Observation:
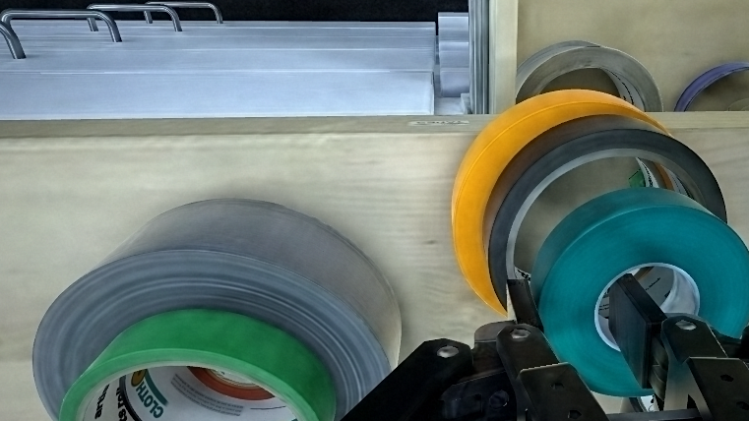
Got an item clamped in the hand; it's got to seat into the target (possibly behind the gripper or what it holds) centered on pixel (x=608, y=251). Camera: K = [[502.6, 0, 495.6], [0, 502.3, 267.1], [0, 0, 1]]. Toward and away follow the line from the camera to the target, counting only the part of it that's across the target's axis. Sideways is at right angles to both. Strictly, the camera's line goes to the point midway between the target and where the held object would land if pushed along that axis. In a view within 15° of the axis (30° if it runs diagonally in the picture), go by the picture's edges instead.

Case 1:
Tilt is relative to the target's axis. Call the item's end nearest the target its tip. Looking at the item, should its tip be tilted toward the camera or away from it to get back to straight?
toward
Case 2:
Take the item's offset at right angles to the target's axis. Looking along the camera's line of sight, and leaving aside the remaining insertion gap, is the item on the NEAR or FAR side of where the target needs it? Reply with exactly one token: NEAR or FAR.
FAR
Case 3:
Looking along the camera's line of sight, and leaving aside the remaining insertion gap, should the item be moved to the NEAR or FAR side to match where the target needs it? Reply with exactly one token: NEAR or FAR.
NEAR
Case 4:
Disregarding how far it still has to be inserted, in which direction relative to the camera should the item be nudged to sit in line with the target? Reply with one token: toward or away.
toward
